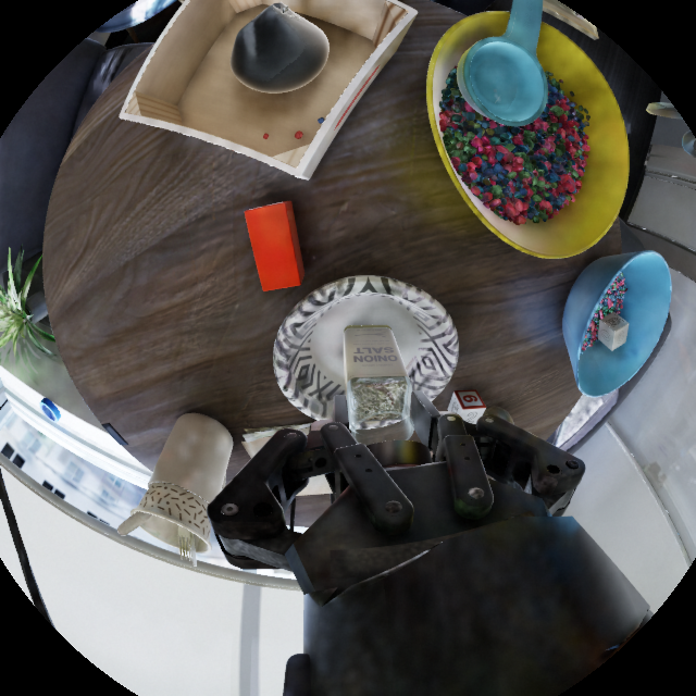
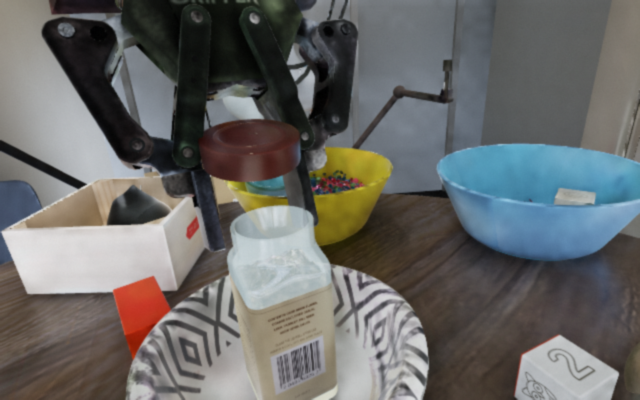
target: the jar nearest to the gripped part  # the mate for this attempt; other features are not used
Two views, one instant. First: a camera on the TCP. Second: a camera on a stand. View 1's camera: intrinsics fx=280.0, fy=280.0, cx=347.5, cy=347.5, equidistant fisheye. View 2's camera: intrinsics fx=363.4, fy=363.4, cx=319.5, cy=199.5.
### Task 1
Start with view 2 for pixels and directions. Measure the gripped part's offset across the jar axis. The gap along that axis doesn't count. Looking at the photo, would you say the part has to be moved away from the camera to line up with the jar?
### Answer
No
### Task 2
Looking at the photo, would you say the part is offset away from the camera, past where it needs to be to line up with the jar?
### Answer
Yes
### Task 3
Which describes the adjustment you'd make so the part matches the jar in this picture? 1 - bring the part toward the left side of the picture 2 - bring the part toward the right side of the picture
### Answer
2
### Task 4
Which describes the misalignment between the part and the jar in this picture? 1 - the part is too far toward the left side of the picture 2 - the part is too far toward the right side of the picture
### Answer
1
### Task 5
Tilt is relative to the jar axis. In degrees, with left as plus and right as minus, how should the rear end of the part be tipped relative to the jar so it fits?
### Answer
+2°
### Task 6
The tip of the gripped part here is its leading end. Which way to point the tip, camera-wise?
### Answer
Toward the camera.
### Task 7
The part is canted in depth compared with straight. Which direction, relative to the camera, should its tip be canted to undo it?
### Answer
Toward the camera
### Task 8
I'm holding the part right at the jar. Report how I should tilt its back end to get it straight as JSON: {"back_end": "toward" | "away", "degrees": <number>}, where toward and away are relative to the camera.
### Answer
{"back_end": "away", "degrees": 10}
